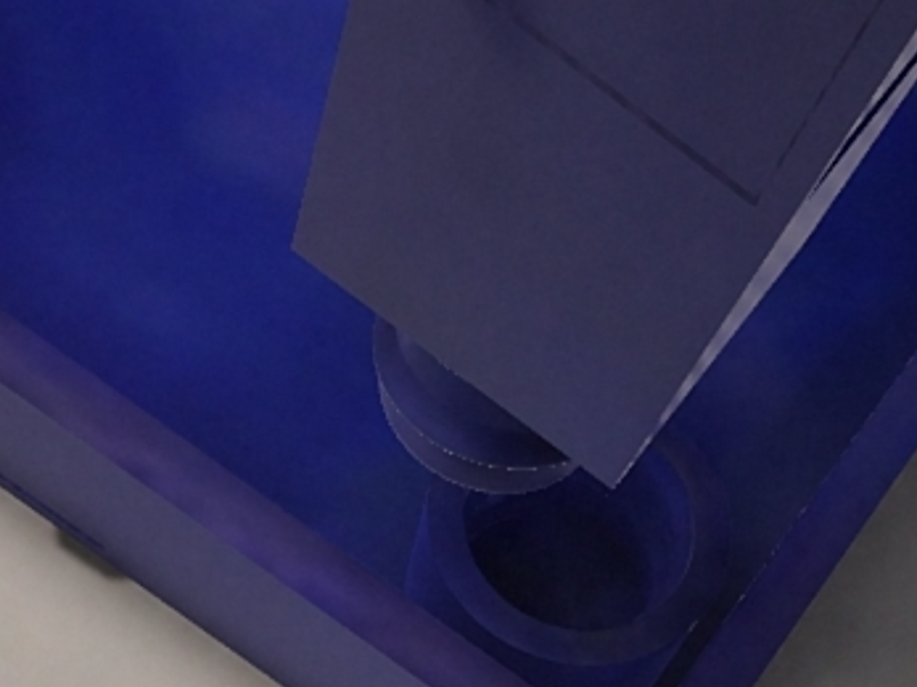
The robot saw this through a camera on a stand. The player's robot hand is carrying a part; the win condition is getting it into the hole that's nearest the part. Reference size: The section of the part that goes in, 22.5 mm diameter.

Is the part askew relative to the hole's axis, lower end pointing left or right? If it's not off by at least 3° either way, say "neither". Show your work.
Lower end at (492, 394)
50 mm back along its center line: (653, 55)
If it were straight, that would be at (593, 58)
The difference has a component of 53.9 px right
At about 15.15 px/mm, that's 53.9 / 15.15 = 3.6 mm
Its top leans asin(3.6 / 50) = 4° that way, so its lower end points left
=> left

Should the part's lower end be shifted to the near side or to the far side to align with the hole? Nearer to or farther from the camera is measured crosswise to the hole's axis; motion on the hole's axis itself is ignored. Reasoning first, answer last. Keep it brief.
Lower end at (492, 394), hole at (581, 520)
Gap along the axis ≈ 29.3 mm
Pushed straight in, it lands at (454, 519)
Its miss has a component of 44.9 px to the near side
Scale that way ≈ 8.62 px/mm
Offset = 44.9 / 8.62 = 5.2 mm
=> far side

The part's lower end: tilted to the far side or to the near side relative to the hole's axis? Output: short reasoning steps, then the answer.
Lower end at (492, 394)
50 mm back along its center line: (653, 55)
If it were straight, that would be at (593, 58)
The difference has a component of 27.7 px to the far side
At about 12.09 px/mm, that's 27.7 / 12.09 = 2.3 mm
Its top leans asin(2.3 / 50) = 3° that way, so its lower end points to the near side
=> near side

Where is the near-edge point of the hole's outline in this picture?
(543, 623)

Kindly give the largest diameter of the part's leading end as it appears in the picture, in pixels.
232 px

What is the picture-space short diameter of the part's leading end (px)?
195 px

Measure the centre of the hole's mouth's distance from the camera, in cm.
20.3 cm

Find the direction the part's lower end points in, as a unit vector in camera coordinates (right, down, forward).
[-0.34, 0.35, 0.87]

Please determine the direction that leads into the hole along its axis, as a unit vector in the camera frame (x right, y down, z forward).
[-0.27, 0.33, 0.90]

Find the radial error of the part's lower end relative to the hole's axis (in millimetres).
13.5 mm
